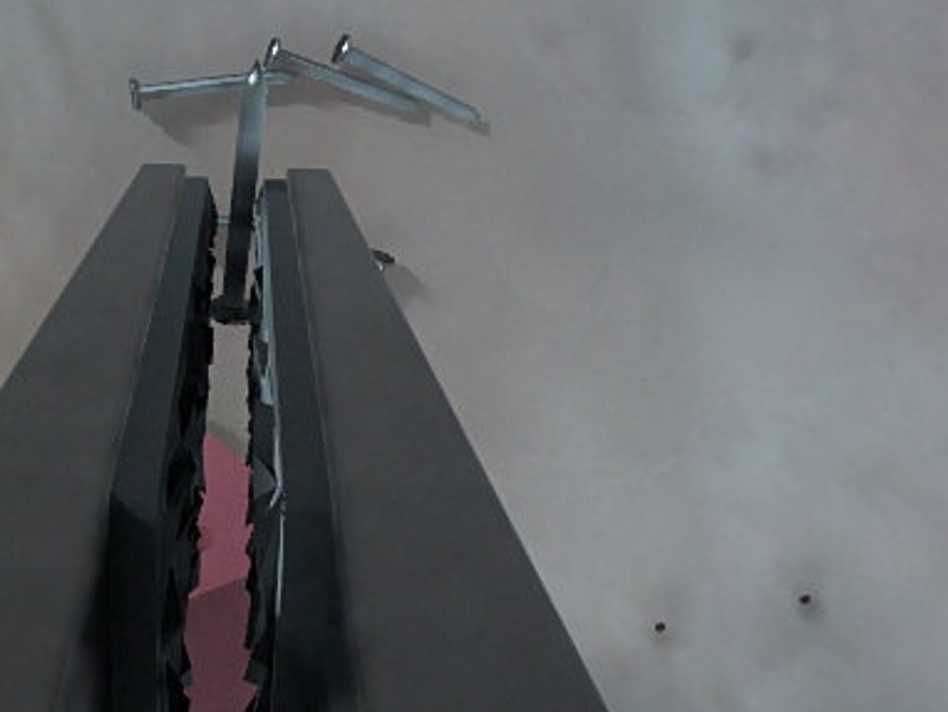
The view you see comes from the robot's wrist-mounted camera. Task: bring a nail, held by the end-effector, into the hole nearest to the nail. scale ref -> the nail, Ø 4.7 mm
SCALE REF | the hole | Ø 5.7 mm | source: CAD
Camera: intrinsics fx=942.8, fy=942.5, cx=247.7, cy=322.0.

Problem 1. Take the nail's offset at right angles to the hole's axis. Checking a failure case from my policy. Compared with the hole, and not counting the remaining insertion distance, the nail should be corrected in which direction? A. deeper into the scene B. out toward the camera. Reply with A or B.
A
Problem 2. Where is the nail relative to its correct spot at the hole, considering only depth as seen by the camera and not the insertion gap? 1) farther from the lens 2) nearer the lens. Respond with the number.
2
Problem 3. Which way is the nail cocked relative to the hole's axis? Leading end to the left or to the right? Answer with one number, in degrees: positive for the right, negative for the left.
-5.8
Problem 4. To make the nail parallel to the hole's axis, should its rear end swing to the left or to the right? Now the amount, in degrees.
Left, 5.8°
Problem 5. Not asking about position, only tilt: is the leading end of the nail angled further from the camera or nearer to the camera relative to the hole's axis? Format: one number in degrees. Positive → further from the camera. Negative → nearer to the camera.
+10.9
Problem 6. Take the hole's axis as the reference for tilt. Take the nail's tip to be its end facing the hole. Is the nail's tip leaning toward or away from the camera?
It's leaning away from the camera.
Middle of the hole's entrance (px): x=192, y=538
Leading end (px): x=231, y=313
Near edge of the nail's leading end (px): x=231, y=327
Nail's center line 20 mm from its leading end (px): x=252, y=106
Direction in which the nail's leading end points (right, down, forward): [-0.10, 0.85, 0.53]
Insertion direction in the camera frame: [0.01, 0.93, 0.36]
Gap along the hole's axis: 31.4 mm
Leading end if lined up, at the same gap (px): x=181, y=280
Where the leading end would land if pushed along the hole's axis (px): x=237, y=592
